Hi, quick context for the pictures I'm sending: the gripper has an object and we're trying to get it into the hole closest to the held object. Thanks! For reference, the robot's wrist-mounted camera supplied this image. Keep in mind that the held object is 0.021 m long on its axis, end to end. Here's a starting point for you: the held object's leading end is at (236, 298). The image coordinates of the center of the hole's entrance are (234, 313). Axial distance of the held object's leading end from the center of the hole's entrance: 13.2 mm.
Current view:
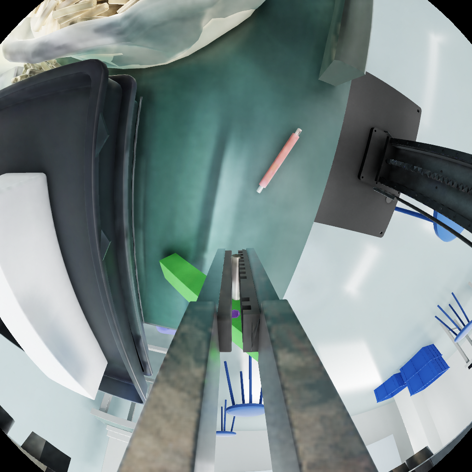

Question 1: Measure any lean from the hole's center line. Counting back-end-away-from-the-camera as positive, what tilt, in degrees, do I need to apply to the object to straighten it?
-9 degrees
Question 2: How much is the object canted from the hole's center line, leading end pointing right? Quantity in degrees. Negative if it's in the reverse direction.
-6
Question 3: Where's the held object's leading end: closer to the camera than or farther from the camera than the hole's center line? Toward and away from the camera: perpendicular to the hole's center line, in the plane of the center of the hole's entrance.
closer
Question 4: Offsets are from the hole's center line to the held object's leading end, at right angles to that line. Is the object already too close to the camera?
Yes
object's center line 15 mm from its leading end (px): (236, 268)
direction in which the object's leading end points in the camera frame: [0.01, 0.96, 0.29]
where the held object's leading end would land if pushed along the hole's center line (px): (239, 316)
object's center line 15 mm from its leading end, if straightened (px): (232, 272)
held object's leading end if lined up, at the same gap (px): (230, 295)
